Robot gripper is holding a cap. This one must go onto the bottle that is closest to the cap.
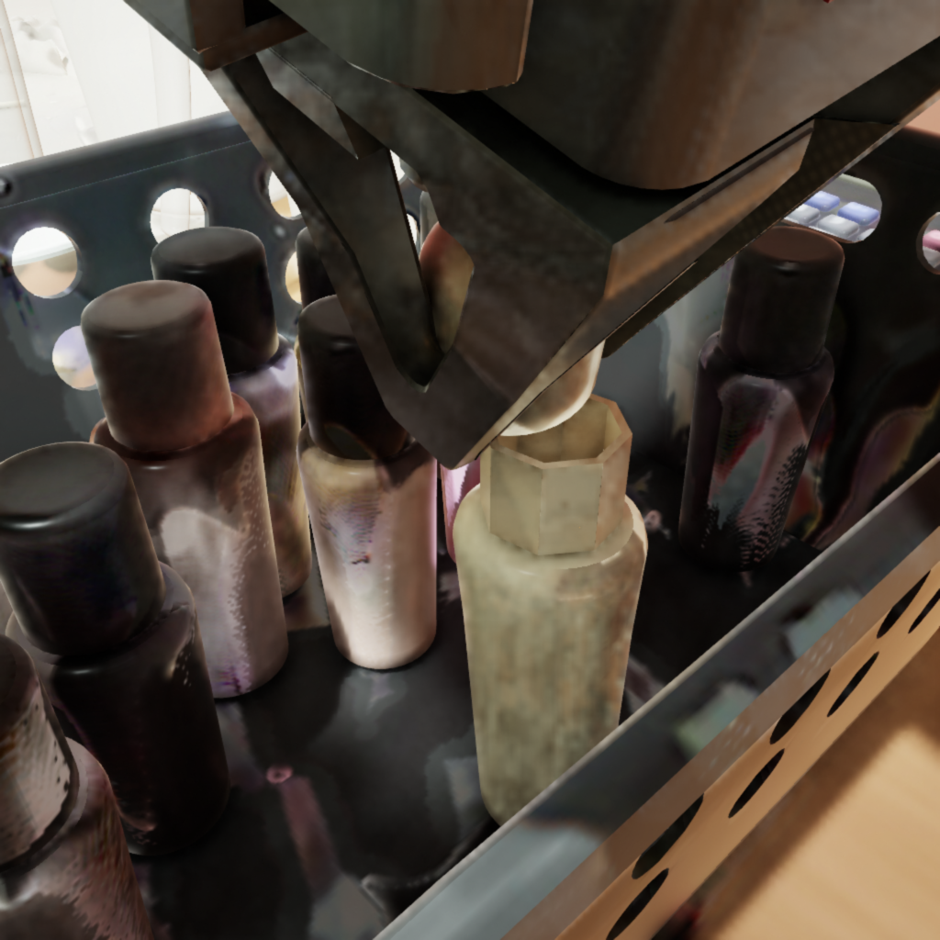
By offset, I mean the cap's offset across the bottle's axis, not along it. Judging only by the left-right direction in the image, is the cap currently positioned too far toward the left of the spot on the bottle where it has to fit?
Yes

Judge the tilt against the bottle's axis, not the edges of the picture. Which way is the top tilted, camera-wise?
Toward the camera.

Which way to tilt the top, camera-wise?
Away from the camera.

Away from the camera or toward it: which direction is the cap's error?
Away from the camera.

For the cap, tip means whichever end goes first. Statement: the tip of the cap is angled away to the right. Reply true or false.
false

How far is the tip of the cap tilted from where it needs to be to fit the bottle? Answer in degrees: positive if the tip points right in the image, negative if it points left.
-5°

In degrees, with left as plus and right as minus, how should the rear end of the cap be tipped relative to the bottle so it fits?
+5°
